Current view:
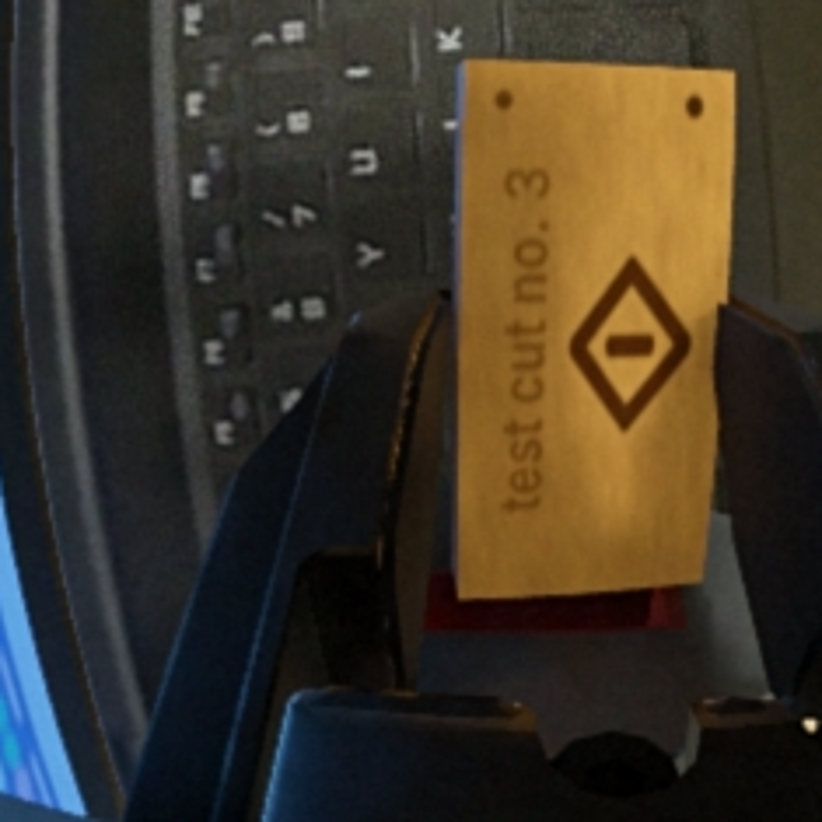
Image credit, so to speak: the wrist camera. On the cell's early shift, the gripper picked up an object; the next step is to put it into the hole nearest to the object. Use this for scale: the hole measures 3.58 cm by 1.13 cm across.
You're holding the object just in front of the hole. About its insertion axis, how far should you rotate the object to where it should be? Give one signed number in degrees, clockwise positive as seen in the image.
+7°
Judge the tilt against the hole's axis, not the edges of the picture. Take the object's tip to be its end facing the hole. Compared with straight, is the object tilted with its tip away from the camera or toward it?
It's tilted with its tip toward the camera.
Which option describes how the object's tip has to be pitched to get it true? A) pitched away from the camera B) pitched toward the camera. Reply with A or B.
A
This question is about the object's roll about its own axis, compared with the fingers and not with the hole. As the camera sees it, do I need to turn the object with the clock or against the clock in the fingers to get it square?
with
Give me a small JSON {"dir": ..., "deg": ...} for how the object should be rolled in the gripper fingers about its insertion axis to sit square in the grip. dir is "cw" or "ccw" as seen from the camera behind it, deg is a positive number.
{"dir": "cw", "deg": 9}
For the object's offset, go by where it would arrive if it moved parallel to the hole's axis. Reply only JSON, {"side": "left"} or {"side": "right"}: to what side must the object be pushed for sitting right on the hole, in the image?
{"side": "left"}
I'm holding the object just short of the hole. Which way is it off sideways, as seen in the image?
Right.
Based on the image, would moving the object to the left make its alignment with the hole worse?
No
